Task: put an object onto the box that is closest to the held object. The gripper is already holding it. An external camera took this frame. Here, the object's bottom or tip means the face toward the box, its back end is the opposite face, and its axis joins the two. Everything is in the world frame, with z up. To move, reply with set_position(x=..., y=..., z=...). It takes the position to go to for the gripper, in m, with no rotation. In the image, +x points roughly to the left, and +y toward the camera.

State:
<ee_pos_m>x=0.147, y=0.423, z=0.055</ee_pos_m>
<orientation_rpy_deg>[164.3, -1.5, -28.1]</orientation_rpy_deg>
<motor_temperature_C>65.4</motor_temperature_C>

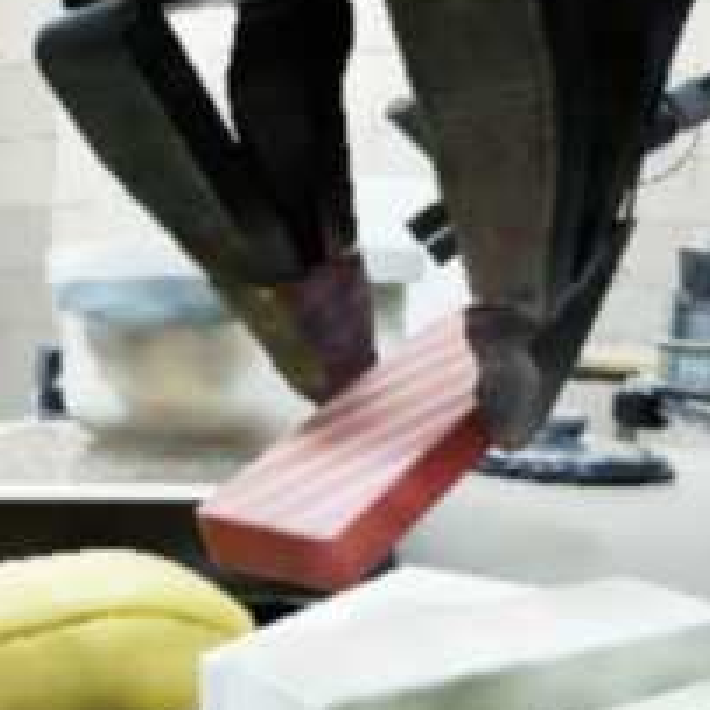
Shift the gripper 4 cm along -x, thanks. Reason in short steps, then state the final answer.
Now at x=0.147, y=0.423, z=0.055
Move by x=-0.040, y=0.000, z=0.000
x: 0.147 - 0.040 = 0.107
y: 0.423 + 0.000 = 0.423
z: 0.055 + 0.000 = 0.055
Final answer: set_position(x=0.107, y=0.423, z=0.055)
